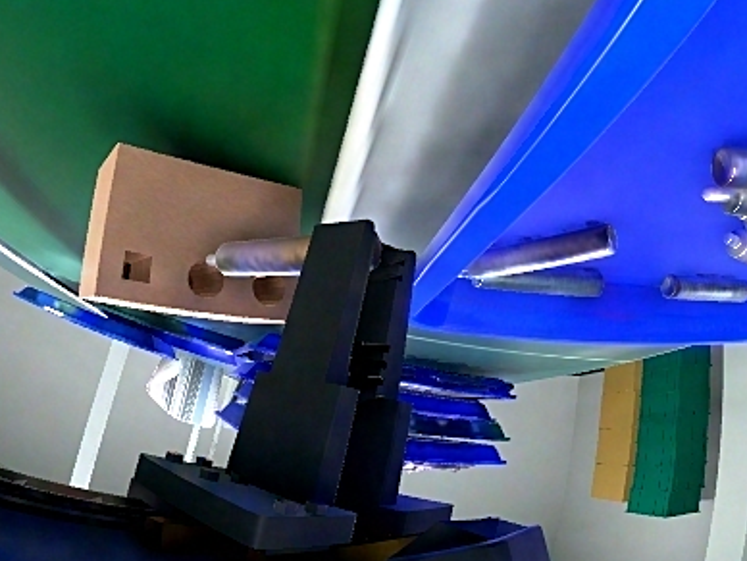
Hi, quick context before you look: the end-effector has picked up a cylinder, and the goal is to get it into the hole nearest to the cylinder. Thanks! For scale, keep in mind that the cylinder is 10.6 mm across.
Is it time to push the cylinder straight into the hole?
No. Tilt the cylinder's tail end 7° toward the top of the picture and 14° toward the viewer, pivoting on its leading end. Move the cylinder 6.0 mm toward the bottom of the picture and 2.5 mm toward the viewer. Then slide it straight in.
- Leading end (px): (209,260)
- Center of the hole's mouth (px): (206,279)
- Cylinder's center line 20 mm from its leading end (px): (248,258)
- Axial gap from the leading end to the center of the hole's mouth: 0.5 mm
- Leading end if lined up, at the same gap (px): (206,279)
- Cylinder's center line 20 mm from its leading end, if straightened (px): (233,253)
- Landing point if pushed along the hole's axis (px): (208,260)
